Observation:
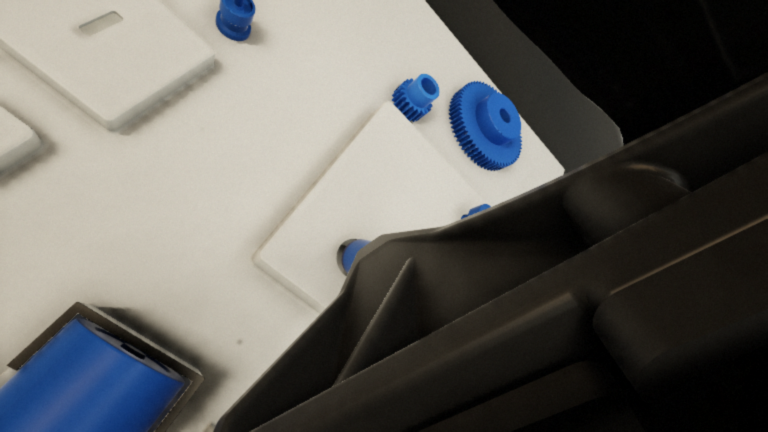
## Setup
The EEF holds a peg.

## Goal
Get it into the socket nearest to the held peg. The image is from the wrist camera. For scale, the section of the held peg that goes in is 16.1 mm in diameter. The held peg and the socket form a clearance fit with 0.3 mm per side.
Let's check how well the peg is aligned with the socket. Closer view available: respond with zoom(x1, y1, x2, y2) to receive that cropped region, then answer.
zoom(310, 190, 410, 290)
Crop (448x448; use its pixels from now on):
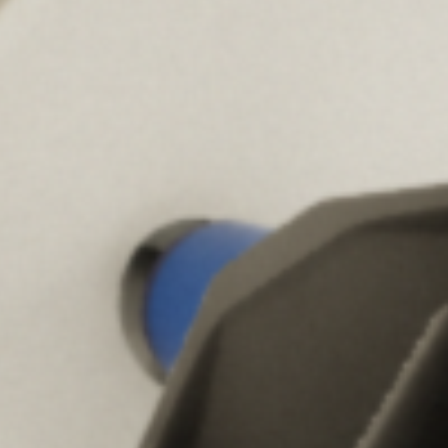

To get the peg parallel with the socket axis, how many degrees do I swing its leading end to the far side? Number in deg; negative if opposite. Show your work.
Leading end at (221, 306)
10 mm back along its center line: (268, 321)
If it were straight, that would be at (275, 289)
The difference has a component of 14.3 px to the near side
At about 9.87 px/mm, that's 14.3 / 9.87 = 1.4 mm
Its rear end leans asin(1.4 / 10) = 8° that way, so its leading end points to the far side
Answer: -8

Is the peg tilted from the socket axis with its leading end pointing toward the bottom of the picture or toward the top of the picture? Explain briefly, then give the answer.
Leading end at (221, 306)
10 mm back along its center line: (268, 321)
If it were straight, that would be at (275, 289)
The difference has a component of 28.9 px toward the bottom of the picture
At about 11.61 px/mm, that's 28.9 / 11.61 = 2.5 mm
Its rear end leans asin(2.5 / 10) = 14° that way, so its leading end points toward the top of the picture
Answer: Up

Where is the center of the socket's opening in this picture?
(202, 307)

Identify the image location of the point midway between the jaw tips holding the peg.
(350, 311)

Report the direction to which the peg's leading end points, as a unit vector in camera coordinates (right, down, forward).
[-0.47, -0.02, 0.88]

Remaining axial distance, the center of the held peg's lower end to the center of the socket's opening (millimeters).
3.2 mm

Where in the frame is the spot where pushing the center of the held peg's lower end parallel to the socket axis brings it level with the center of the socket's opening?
(204, 311)

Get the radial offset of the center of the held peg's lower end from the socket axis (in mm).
0.4 mm
